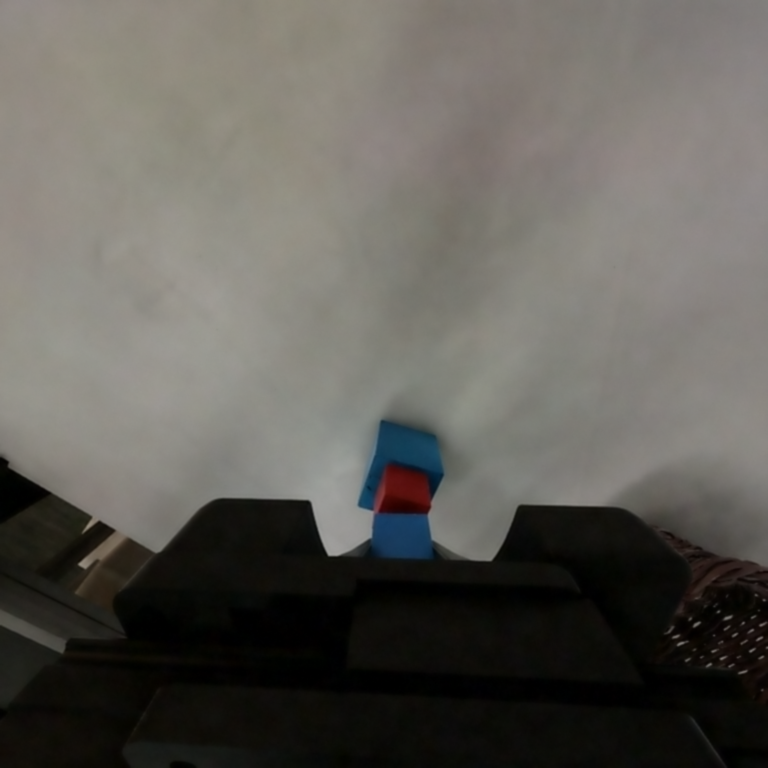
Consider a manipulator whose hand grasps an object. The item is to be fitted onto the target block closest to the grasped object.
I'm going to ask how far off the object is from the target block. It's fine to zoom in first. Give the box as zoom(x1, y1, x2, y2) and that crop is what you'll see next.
zoom(340, 470, 450, 580)
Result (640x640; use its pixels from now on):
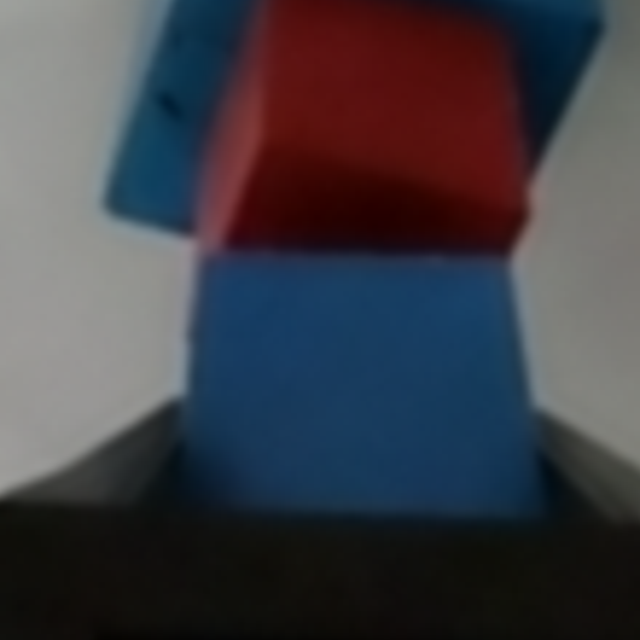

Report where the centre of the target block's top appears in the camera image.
x=353, y=283

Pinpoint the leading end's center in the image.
x=353, y=378

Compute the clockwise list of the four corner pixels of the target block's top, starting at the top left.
x=261, y=138, x=537, y=215, x=440, y=419, x=180, y=348

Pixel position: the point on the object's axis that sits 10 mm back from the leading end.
x=354, y=466

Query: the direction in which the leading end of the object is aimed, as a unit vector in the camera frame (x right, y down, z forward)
[0.05, -0.25, 0.97]

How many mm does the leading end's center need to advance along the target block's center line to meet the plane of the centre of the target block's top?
10.8 mm

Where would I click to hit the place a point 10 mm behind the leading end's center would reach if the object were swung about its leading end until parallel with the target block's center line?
x=353, y=475

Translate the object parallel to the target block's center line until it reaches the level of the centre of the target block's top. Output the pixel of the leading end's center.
x=353, y=285

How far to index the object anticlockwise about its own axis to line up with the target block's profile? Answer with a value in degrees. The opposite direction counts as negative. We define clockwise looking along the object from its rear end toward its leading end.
-17.7

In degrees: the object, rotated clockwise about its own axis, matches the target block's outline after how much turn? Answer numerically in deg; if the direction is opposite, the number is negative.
17.7

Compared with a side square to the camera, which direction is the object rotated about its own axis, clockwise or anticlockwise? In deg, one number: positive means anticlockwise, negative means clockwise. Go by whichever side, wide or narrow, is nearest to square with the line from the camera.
-0.7

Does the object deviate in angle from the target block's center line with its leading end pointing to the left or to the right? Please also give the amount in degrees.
Left, 0.9°

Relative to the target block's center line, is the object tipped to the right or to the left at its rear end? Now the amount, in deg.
Right, 0.9°

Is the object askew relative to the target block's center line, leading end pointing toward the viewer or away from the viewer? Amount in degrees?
Away, 6.3°

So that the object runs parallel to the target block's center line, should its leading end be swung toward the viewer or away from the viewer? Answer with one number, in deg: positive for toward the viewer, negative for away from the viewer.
6.3
